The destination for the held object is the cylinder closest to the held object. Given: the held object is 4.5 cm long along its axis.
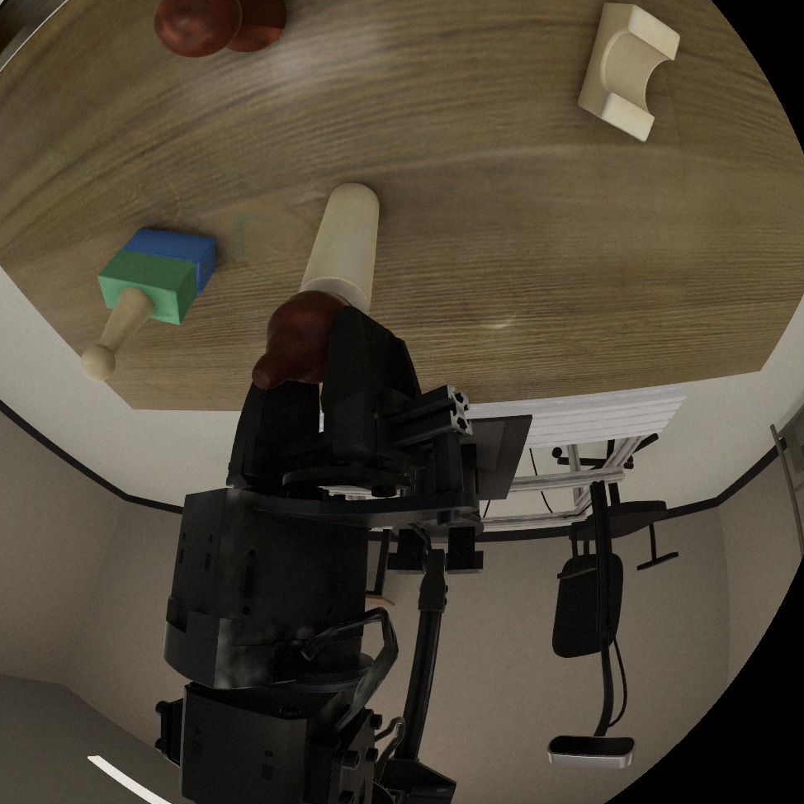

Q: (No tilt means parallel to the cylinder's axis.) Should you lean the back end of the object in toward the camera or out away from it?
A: away
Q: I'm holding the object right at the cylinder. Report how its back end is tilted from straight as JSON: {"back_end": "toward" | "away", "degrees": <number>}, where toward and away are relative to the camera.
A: {"back_end": "toward", "degrees": 16}
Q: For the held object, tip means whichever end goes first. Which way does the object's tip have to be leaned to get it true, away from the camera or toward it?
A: Toward
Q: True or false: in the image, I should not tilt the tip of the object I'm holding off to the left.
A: False
